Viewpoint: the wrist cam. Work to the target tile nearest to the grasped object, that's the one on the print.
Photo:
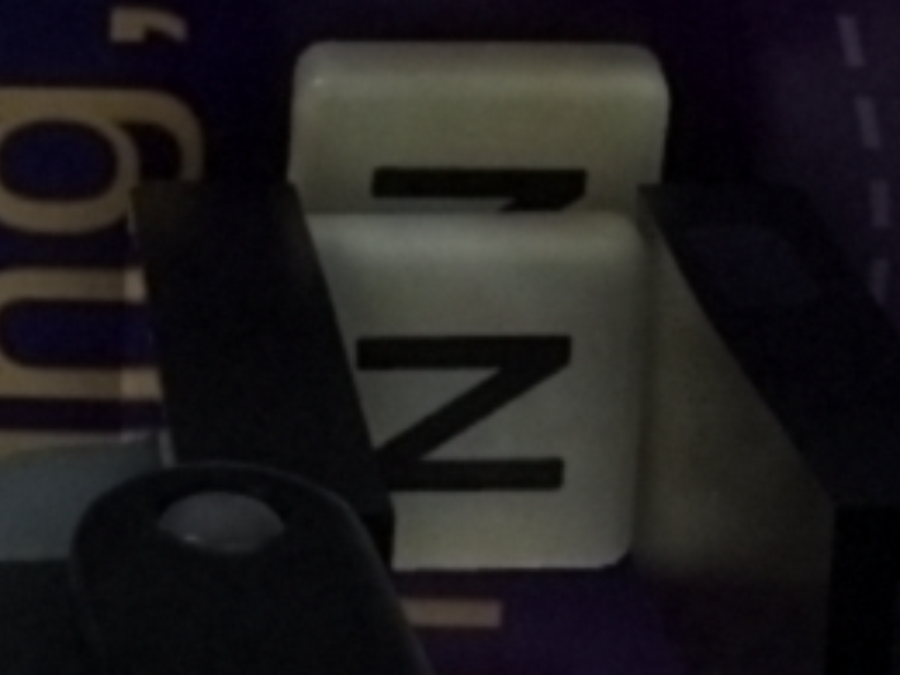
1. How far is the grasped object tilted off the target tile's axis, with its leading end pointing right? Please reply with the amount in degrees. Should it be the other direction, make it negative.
-4

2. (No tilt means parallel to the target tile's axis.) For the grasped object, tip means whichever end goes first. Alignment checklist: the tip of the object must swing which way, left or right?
right

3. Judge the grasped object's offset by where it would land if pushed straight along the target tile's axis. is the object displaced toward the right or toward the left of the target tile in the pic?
toward the left

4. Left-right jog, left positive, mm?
-2.7 mm

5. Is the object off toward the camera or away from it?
away

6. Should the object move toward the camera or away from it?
toward

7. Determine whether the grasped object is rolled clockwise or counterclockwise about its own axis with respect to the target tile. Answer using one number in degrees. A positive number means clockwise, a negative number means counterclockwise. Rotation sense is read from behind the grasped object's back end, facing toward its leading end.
0

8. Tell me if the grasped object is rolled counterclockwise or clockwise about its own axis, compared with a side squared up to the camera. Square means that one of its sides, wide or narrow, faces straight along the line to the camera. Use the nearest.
Clockwise

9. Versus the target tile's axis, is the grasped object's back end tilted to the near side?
Yes

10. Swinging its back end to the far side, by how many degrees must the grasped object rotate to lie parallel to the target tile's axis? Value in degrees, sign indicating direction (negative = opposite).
9
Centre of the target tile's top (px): (474, 238)
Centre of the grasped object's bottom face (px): (448, 377)
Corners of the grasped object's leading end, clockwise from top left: (272, 213), (638, 207), (617, 535), (264, 540)
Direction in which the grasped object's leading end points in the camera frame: [0.00, -0.35, 0.94]
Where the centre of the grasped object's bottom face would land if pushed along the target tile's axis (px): (443, 353)
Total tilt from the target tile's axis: 10 degrees
